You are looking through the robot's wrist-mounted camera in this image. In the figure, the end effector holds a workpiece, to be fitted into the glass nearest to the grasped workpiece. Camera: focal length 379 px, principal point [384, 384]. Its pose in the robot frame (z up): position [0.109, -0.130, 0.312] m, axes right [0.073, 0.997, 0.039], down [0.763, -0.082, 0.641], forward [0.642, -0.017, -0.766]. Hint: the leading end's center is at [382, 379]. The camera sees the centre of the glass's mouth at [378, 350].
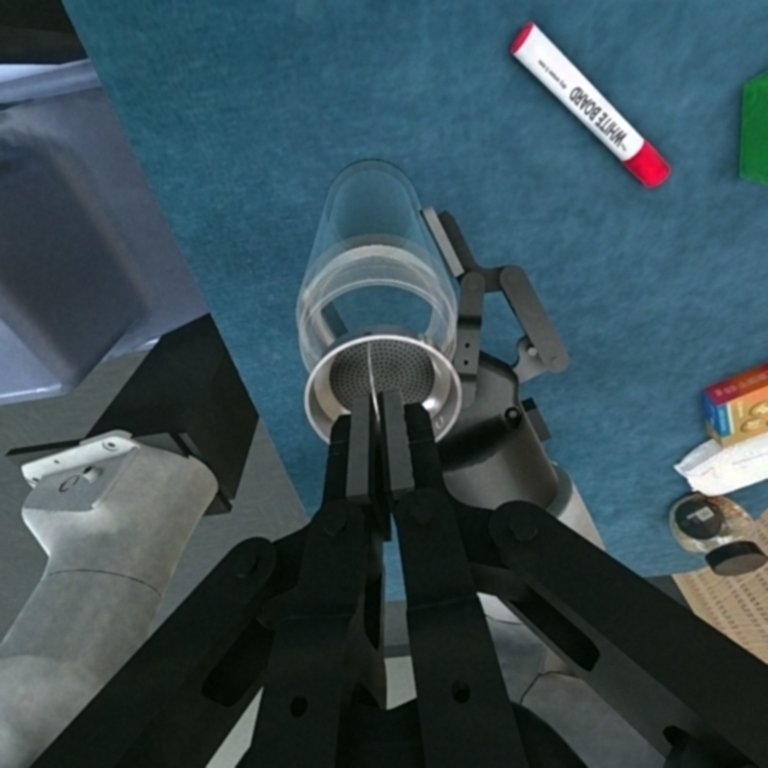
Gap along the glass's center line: 18.7 mm
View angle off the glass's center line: 35°
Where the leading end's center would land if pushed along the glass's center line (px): [380, 349]
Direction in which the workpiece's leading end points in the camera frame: [-0.04, -0.58, 0.82]
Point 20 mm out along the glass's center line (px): [380, 383]
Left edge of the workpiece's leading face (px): [323, 382]
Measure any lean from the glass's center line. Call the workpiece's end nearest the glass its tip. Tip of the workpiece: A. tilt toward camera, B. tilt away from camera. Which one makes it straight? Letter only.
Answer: A
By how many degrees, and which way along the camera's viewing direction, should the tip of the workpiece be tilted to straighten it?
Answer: 5° toward the camera
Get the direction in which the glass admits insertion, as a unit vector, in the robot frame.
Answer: [0.00, 0.00, -1.00]
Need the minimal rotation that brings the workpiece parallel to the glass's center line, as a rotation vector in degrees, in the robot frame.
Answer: [0, 5, 0]
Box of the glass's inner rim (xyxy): [307, 285, 448, 401]
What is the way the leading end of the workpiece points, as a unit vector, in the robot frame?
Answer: [0.08, 0.00, -1.00]
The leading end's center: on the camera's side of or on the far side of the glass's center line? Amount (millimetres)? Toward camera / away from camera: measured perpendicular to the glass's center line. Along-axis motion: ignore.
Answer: Camera's side, 0.6 mm
